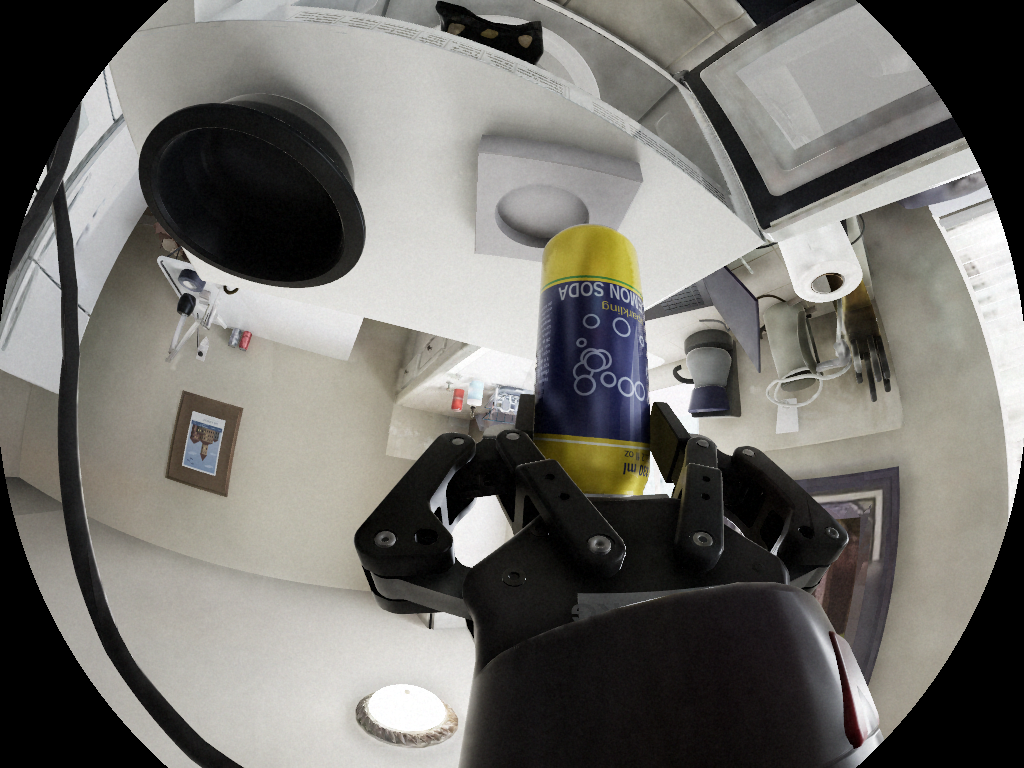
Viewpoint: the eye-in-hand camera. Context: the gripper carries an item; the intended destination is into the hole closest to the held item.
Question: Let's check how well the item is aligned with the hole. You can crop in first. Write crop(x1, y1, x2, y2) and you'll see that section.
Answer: crop(330, 130, 810, 610)
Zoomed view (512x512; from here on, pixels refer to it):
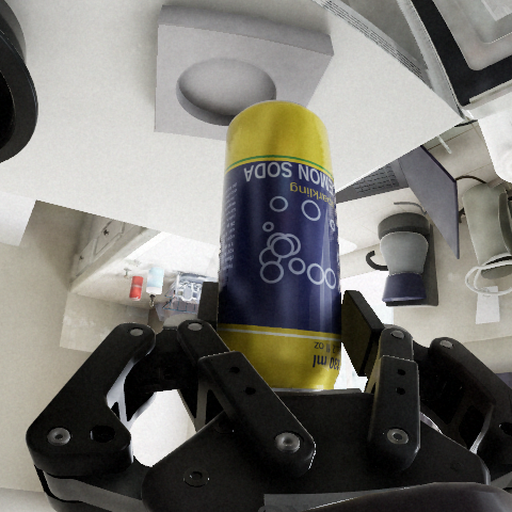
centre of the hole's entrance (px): (225, 94)
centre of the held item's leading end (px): (277, 129)
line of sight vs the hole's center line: 45°
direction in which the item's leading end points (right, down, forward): [0.09, -0.94, 0.33]
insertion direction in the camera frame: [0.10, -0.95, 0.30]
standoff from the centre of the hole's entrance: 27 mm
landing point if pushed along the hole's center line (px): (276, 96)
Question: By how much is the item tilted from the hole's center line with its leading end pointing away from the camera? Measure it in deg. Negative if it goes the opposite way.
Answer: +1
